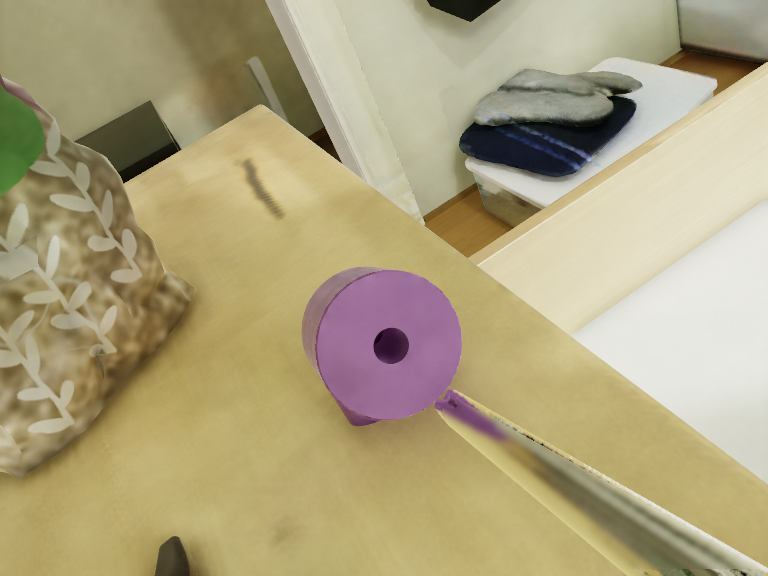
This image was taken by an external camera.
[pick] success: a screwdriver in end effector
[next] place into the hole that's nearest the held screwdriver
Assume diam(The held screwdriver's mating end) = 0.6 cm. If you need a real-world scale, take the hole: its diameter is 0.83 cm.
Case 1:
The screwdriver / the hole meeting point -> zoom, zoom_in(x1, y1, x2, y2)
zoom_in(350, 300, 590, 540)
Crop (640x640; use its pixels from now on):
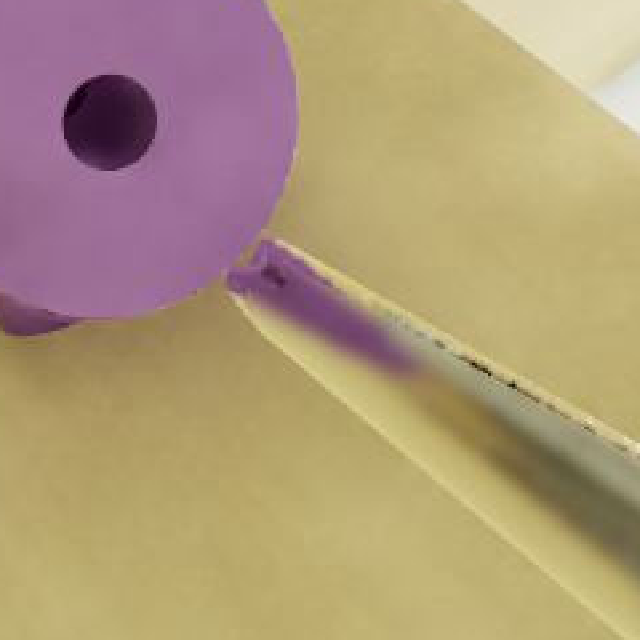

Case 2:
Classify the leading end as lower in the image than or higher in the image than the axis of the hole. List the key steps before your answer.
Leading end at [255, 273], hole at [110, 122]
Gap along the axis ≈ 25.3 mm
Pushed straight in, it lands at [160, 205]
Its miss has a component of 85.5 px toward the bottom of the picture
Scale that way ≈ 11.64 px/mm
Offset = 85.5 / 11.64 = 7.3 mm
Answer: Lower

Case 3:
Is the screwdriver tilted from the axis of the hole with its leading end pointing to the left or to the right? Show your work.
Leading end at [255, 273]
50 mm back along its center line: [506, 447]
If it were straight, that would be at [621, 533]
The difference has a component of 111.5 px to the left
At about 21.04 px/mm, that's 111.5 / 21.04 = 5.3 mm
Its rear end leans asin(5.3 / 50) = 6° that way, so its leading end points to the right
Answer: Right

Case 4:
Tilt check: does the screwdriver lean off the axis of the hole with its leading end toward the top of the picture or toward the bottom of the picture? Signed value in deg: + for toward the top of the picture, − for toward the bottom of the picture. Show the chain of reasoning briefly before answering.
Leading end at [255, 273]
50 mm back along its center line: [506, 447]
If it were straight, that would be at [621, 533]
The difference has a component of 92.7 px toward the top of the picture
At about 22.55 px/mm, that's 92.7 / 22.55 = 4.1 mm
Its rear end leans asin(4.1 / 50) = 5° that way, so its leading end points toward the bottom of the picture
Answer: -5

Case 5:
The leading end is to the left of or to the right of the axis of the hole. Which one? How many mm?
4.5 mm right

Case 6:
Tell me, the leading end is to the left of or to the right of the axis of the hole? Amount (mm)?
4.5 mm right
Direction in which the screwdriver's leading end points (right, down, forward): [-0.12, 0.02, 0.99]
